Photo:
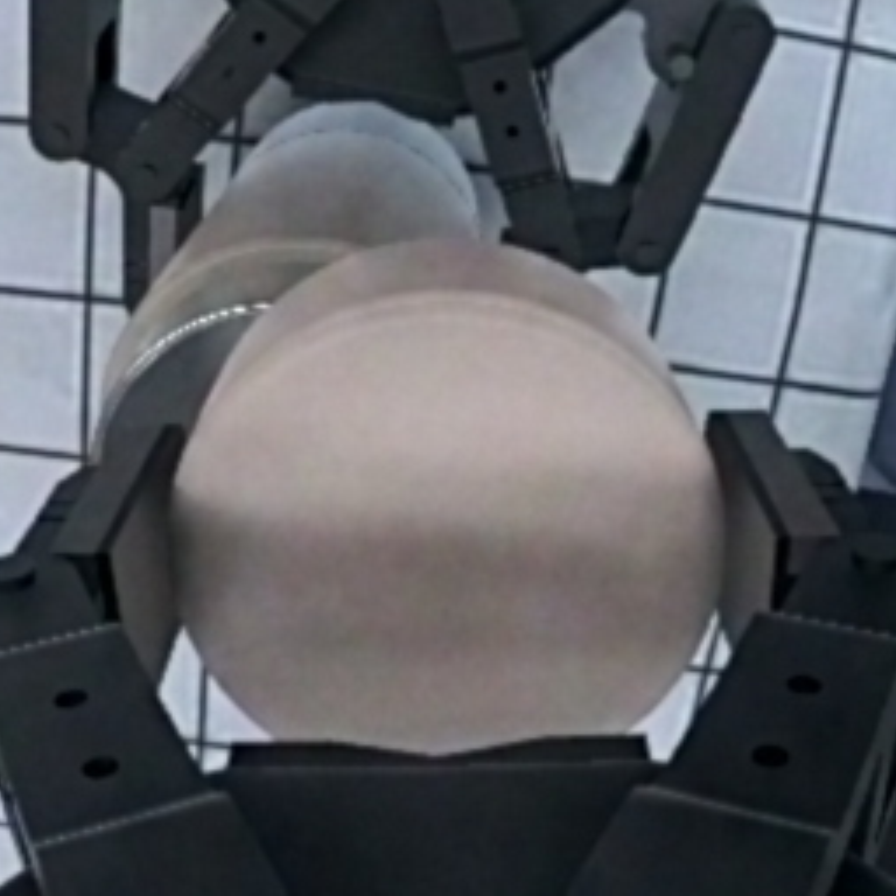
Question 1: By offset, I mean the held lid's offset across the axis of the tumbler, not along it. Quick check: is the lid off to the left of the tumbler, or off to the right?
It's off to the right.
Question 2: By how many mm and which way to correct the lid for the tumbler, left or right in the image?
20.9 mm left
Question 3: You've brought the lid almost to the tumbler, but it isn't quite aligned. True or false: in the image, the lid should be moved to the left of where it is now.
True
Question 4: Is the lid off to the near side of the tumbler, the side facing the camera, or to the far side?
near
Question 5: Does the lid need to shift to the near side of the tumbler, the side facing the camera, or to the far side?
far
